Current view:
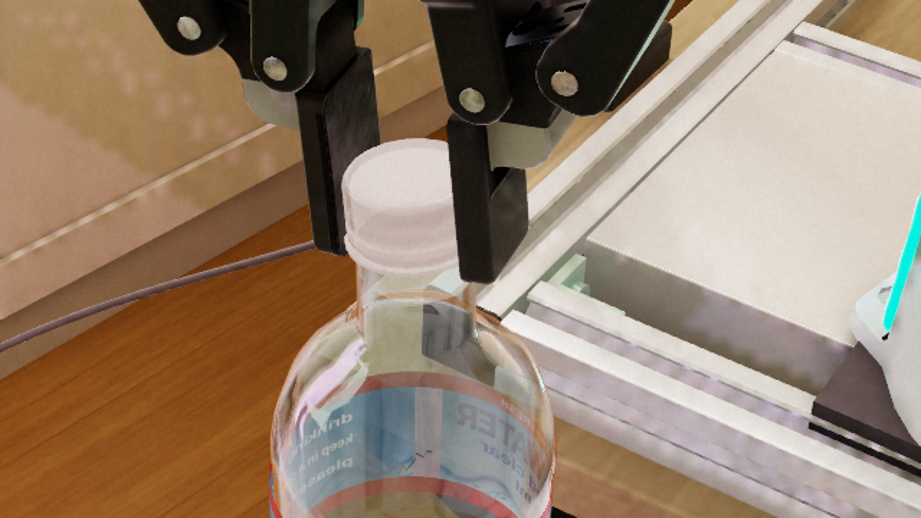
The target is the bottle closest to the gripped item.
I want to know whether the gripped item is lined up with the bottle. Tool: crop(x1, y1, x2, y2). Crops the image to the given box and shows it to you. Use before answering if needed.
crop(310, 120, 570, 380)
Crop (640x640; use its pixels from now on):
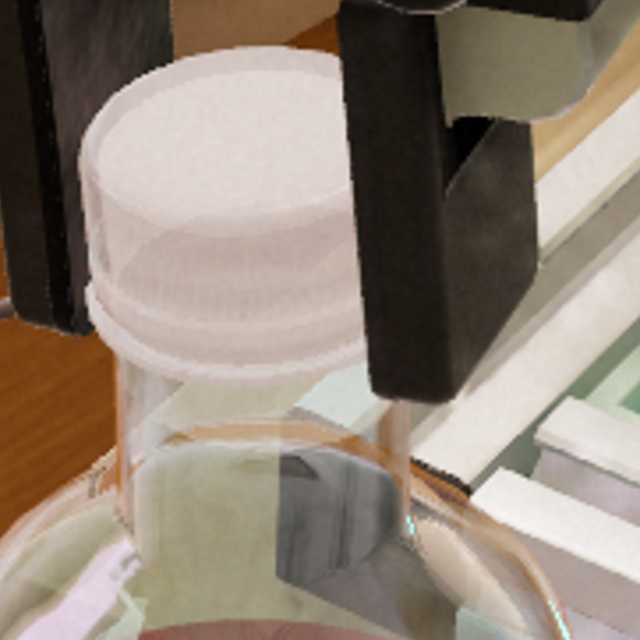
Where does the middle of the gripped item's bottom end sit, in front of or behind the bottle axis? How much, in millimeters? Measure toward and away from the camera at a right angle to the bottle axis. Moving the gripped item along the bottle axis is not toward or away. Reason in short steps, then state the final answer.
Bottom at (262, 285), bottle at (265, 356)
Gap along the axis ≈ 8.6 mm
Pushed straight on, it lands at (260, 367)
Its miss has a component of 11.4 px toward the viewer
Scale that way ≈ 7.64 px/mm
Offset = 11.4 / 7.64 = 1.5 mm
Answer: 1.5 mm in front
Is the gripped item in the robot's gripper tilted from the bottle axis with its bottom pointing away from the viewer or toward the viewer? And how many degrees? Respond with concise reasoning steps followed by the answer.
Bottom at (262, 285)
10 mm back along its center line: (251, 181)
If it were straight, that would be at (264, 185)
The difference has a component of 4.2 px away from the viewer
At about 7.5 px/mm, that's 4.2 / 7.5 = 0.6 mm
Its rear end leans asin(0.6 / 10) = 3° that way, so its bottom points toward the viewer
Answer: 3 deg toward
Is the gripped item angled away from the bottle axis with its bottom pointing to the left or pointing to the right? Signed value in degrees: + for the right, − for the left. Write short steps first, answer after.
Bottom at (262, 285)
10 mm back along its center line: (251, 181)
If it were straight, that would be at (264, 185)
The difference has a component of 13.3 px to the left
At about 12.58 px/mm, that's 13.3 / 12.58 = 1.1 mm
Its rear end leans asin(1.1 / 10) = 6° that way, so its bottom points to the right
Answer: 6
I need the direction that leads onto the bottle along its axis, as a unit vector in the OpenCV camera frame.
[-0.03, 0.78, 0.62]
